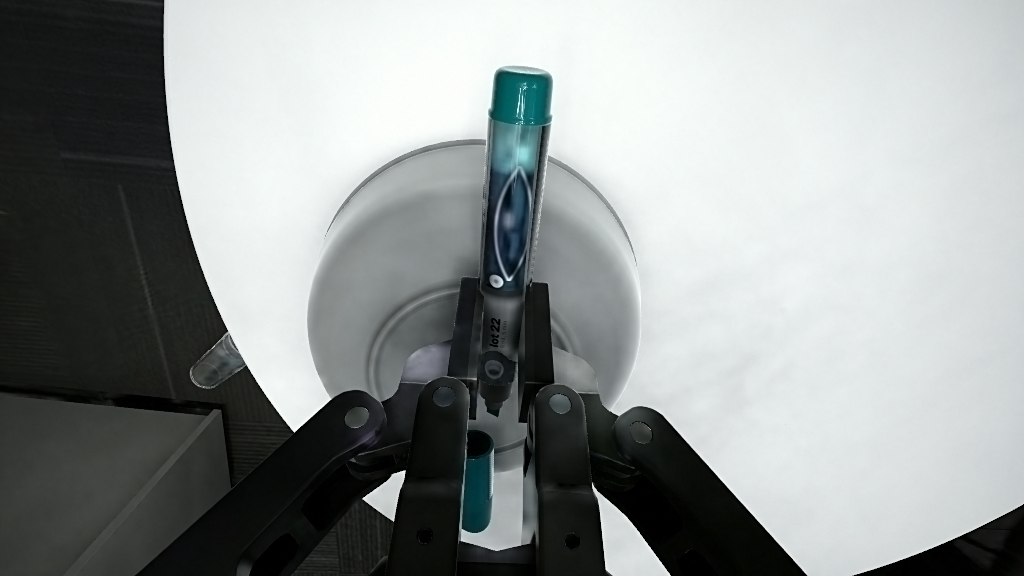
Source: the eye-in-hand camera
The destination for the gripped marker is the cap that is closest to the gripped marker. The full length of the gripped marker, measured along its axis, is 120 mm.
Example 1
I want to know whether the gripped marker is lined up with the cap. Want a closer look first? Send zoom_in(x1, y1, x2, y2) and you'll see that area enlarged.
zoom_in(400, 280, 580, 460)
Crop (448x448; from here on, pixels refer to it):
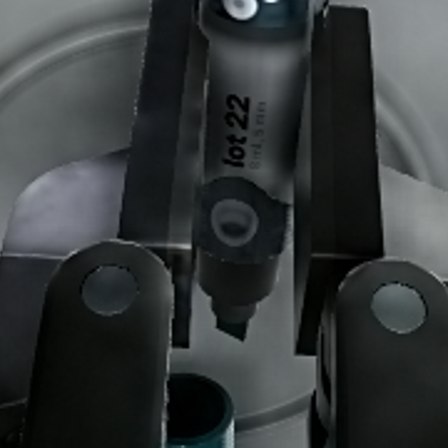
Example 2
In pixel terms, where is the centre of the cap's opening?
(183, 406)
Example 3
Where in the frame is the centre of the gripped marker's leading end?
(236, 331)
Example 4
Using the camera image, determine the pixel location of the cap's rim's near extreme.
(180, 438)
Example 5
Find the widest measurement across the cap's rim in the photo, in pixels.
85 px
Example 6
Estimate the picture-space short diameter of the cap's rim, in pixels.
61 px
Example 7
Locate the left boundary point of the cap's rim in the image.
(140, 404)
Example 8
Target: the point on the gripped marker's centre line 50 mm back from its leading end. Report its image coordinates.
(260, 78)
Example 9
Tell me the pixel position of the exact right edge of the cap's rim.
(225, 409)
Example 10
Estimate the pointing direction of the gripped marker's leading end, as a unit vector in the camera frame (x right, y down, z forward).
[-0.08, 0.81, 0.57]
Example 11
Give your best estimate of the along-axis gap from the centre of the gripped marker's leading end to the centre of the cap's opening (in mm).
15.7 mm
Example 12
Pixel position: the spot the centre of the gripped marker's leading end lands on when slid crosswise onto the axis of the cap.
(188, 327)
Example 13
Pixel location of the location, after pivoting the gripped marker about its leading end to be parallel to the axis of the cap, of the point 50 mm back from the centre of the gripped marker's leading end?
(261, 36)
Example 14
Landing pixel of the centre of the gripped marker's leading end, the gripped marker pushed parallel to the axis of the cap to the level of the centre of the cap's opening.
(229, 410)
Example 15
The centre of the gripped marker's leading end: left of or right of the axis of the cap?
Right
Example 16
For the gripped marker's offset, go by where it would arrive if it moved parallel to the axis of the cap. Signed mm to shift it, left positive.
7.5 mm
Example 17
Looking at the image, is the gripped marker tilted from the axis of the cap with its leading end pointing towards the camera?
No
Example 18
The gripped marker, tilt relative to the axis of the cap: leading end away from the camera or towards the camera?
Away
